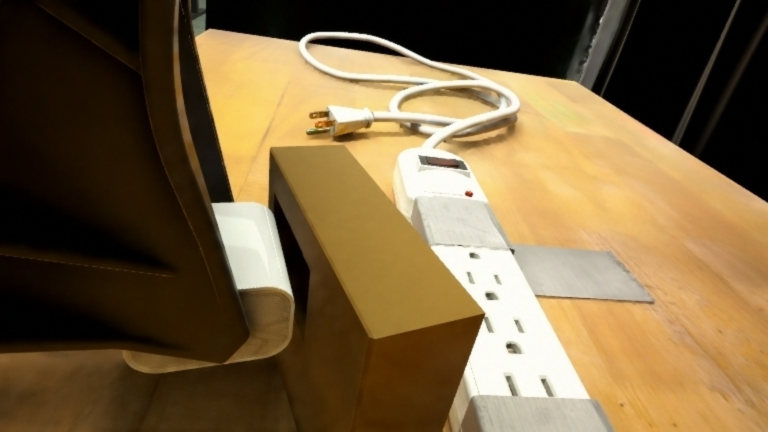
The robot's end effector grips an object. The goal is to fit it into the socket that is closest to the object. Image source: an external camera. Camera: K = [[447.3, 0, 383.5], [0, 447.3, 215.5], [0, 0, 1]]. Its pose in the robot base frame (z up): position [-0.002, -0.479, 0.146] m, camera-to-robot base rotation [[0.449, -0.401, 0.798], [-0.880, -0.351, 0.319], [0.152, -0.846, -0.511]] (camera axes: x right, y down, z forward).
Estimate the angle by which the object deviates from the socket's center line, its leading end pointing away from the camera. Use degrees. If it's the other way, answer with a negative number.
-4
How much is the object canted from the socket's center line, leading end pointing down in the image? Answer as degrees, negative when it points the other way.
4
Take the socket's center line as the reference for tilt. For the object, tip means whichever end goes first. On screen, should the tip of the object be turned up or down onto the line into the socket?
up
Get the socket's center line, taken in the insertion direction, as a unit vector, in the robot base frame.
[0.78, -0.62, 0.00]
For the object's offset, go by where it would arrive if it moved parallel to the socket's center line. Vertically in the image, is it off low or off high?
Low
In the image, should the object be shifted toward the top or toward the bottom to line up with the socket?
Toward the top
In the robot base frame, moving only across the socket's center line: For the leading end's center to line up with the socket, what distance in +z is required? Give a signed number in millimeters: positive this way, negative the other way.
1.9
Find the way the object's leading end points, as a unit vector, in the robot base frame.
[0.72, -0.69, -0.01]
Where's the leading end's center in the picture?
(282, 272)
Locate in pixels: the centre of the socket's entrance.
(288, 262)
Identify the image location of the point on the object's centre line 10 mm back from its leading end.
(249, 275)
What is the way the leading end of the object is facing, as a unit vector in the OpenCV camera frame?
[0.93, -0.03, 0.36]
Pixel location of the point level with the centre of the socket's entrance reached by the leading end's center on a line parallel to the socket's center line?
(289, 271)
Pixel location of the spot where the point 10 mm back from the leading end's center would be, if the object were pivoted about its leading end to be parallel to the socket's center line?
(249, 277)
